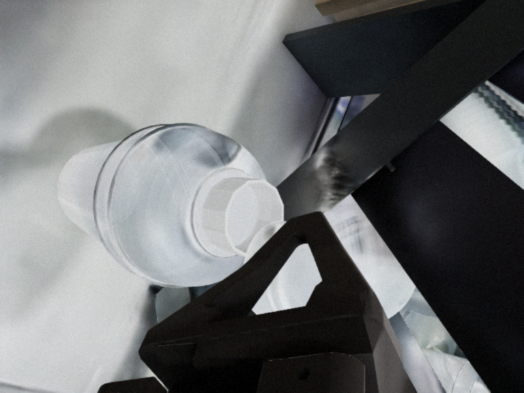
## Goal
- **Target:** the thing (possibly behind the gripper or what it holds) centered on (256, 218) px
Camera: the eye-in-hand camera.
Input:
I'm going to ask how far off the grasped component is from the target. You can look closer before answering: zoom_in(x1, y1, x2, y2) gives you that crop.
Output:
zoom_in(150, 113, 430, 393)
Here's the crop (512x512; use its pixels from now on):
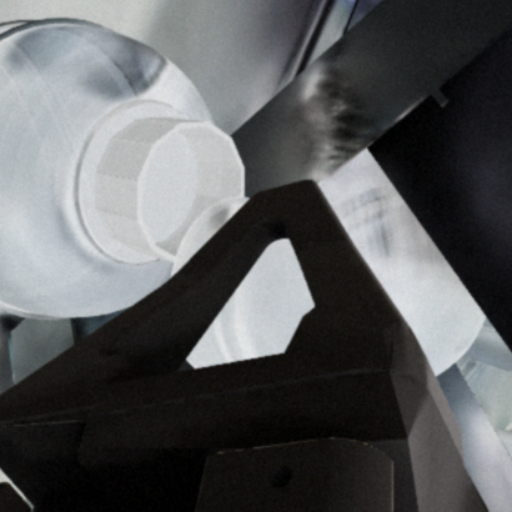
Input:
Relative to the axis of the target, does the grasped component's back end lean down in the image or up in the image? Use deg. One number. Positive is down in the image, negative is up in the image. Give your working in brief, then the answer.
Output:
Leading end at (234, 286)
20 mm back along its center line: (302, 299)
If it were straight, that would be at (297, 306)
The difference has a component of 7.5 px up in the image
At about 4.62 px/mm, that's 7.5 / 4.62 = 1.6 mm
Its back end leans asin(1.6 / 20) = 5° that way, so its leading end points down in the image
So: -5
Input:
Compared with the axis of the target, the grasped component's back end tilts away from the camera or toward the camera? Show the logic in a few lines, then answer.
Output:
Leading end at (234, 286)
20 mm back along its center line: (302, 299)
If it were straight, that would be at (297, 306)
The difference has a component of 3.0 px away from the camera
At about 2.95 px/mm, that's 3.0 / 2.95 = 1.0 mm
Its back end leans asin(1.0 / 20) = 3° that way, so its leading end points toward the camera
So: Away
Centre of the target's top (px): (193, 192)
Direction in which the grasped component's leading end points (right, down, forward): [-0.71, -0.03, 0.70]
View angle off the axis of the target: 42°
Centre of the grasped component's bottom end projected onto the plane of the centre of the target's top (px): (186, 271)
